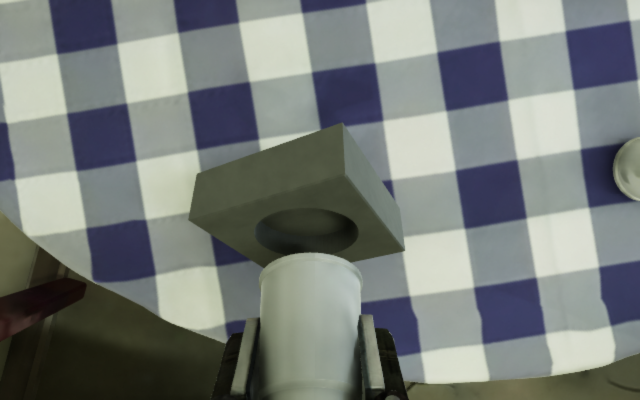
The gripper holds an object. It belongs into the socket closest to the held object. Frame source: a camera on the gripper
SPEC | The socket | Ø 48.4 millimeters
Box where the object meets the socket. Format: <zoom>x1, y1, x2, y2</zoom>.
<zoom>160, 120, 430, 390</zoom>
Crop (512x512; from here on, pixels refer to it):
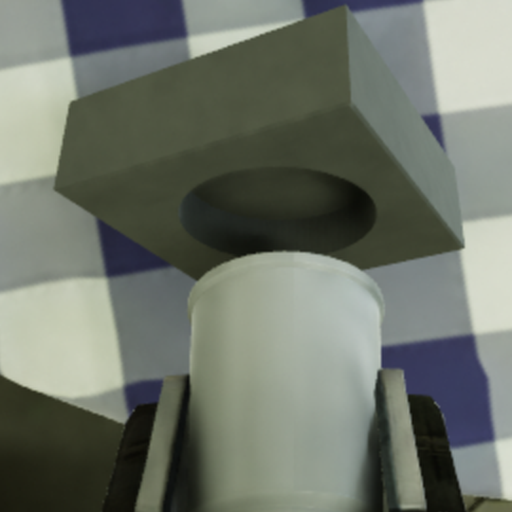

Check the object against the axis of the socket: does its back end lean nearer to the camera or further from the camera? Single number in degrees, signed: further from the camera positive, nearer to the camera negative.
-10

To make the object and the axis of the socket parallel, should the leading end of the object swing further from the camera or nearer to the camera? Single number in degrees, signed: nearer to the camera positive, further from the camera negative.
10

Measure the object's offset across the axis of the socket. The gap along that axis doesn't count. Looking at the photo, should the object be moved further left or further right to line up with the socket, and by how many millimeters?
Further left, 2.0 mm

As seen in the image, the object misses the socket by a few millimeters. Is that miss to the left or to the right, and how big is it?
To the right, 2.0 mm

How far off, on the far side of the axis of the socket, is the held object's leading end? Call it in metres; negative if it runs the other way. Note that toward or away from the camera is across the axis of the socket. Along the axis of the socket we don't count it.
0.0013

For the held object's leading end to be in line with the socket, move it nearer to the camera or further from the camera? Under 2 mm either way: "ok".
ok

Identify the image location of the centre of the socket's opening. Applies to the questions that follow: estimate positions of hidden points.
(278, 218)

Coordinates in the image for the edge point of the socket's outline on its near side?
(277, 166)

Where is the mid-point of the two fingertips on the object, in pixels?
(286, 394)

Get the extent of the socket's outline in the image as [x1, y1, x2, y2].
[179, 166, 376, 259]

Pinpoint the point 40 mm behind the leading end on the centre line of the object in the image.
(285, 483)

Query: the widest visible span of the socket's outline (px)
198 px

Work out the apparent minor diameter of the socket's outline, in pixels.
93 px

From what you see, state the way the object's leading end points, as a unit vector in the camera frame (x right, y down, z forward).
[-0.01, -0.74, 0.67]

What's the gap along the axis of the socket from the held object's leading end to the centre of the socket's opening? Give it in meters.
0.0224 m

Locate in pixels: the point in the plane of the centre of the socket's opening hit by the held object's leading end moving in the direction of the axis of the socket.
(286, 220)

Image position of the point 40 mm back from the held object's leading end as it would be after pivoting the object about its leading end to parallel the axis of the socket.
(285, 492)
